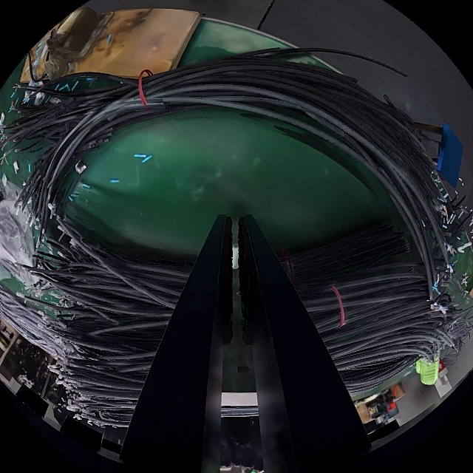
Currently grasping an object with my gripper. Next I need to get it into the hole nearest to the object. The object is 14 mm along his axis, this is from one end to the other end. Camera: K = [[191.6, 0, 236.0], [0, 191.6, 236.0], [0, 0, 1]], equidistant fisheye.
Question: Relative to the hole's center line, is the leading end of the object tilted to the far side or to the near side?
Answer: Near side
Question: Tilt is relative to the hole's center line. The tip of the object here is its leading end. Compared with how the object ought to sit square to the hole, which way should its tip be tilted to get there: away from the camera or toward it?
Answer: Away from the camera
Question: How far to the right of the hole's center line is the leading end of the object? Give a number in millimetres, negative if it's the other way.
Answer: -4
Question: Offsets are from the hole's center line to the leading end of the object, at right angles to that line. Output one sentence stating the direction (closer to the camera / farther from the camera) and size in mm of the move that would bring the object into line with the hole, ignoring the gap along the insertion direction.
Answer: Move it 9 mm closer to the camera.
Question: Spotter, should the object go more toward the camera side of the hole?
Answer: Yes
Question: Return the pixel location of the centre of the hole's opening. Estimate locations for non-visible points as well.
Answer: [241, 294]
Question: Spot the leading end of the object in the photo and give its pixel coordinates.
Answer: [234, 269]
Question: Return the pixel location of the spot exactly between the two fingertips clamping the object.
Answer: [235, 241]
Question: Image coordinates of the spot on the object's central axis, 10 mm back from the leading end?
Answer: [235, 252]
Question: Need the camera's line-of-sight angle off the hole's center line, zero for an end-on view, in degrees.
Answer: 45
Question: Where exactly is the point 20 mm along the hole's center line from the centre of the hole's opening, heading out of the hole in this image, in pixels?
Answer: [242, 261]
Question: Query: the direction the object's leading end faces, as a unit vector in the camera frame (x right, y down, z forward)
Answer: [-0.02, 0.93, 0.36]
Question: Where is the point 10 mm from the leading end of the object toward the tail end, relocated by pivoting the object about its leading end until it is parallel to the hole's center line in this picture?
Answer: [234, 253]
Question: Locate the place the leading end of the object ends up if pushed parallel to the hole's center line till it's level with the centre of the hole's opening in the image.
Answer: [234, 282]
